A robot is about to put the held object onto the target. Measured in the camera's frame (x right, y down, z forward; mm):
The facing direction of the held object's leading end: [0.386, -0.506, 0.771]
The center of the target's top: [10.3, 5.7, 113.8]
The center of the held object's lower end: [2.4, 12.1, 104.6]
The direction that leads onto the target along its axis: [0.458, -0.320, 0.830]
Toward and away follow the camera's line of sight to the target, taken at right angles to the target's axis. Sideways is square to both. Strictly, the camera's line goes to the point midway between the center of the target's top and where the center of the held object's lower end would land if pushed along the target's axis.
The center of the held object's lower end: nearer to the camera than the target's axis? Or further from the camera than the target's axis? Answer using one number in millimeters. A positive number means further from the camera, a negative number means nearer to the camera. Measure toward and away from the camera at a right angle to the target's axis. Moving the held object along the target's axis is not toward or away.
3.3
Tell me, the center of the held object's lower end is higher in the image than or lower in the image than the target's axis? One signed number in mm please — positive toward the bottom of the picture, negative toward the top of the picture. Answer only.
0.1
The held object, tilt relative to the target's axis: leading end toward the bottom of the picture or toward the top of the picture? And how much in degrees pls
up, 10°
